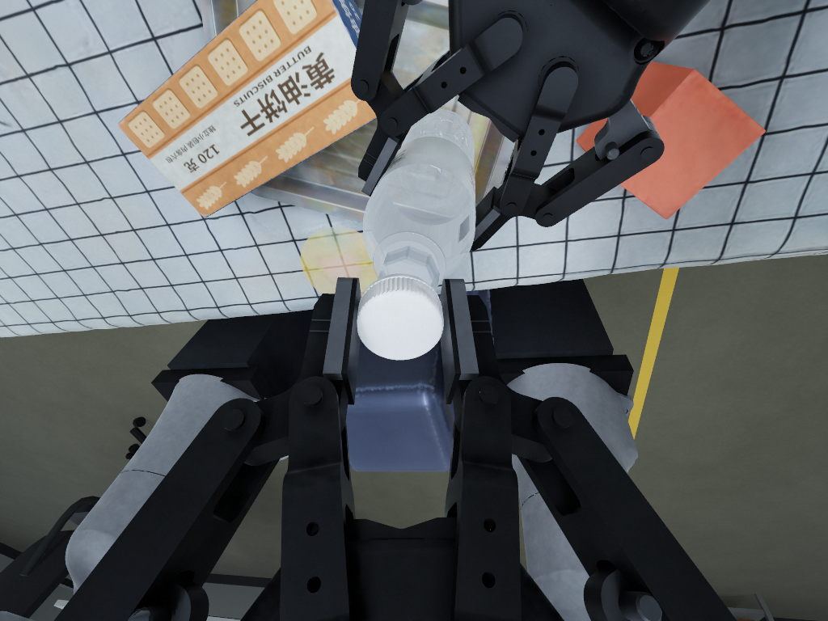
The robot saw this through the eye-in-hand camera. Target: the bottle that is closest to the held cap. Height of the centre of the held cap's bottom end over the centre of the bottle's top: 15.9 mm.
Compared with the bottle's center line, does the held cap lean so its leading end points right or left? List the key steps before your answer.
Leading end at (400, 308)
10 mm back along its center line: (400, 325)
If it were straight, that would be at (395, 326)
The difference has a component of 4.0 px right
At about 2.96 px/mm, that's 4.0 / 2.96 = 1.4 mm
Its back end leans asin(1.4 / 10) = 8° that way, so its leading end points left
Answer: Left
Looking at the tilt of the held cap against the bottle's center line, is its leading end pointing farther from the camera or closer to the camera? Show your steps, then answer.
Leading end at (400, 308)
10 mm back along its center line: (400, 325)
If it were straight, that would be at (395, 326)
The difference has a component of 2.1 px closer to the camera
At about 2.22 px/mm, that's 2.1 / 2.22 = 0.9 mm
Its back end leans asin(0.9 / 10) = 5° that way, so its leading end points farther from the camera
Answer: Farther
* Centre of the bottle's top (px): (407, 283)
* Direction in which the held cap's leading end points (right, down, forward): [-0.03, -0.56, 0.83]
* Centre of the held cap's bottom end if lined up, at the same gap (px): (401, 307)
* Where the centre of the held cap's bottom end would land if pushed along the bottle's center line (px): (406, 284)
